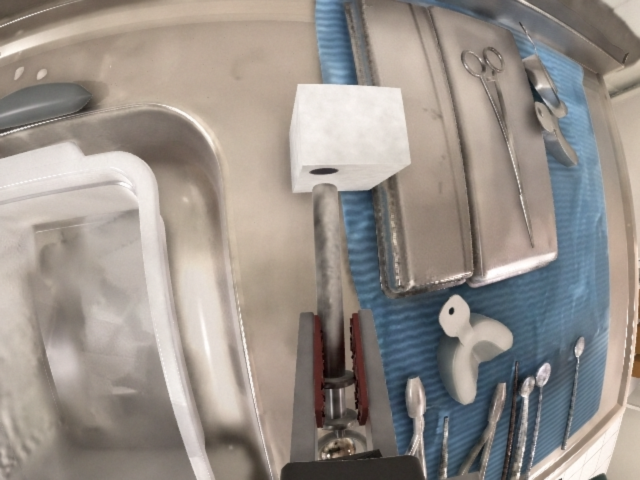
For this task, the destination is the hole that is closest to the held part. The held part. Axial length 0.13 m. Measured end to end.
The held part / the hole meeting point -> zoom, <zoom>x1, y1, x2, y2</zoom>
<zoom>230, 140, 380, 290</zoom>
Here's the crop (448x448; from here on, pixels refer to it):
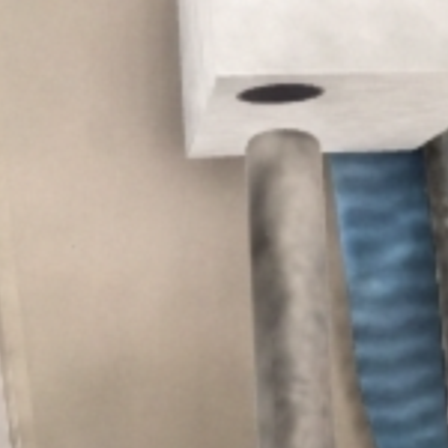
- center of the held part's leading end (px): [282, 135]
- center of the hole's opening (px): [280, 94]
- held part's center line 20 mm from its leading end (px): [291, 284]
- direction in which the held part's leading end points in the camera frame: [-0.06, -0.99, 0.11]
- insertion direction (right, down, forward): [-0.07, -1.00, 0.03]
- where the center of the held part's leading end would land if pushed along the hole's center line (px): [278, 80]
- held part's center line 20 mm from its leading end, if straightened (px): [292, 285]
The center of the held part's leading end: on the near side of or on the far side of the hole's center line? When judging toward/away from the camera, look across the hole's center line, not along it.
near side
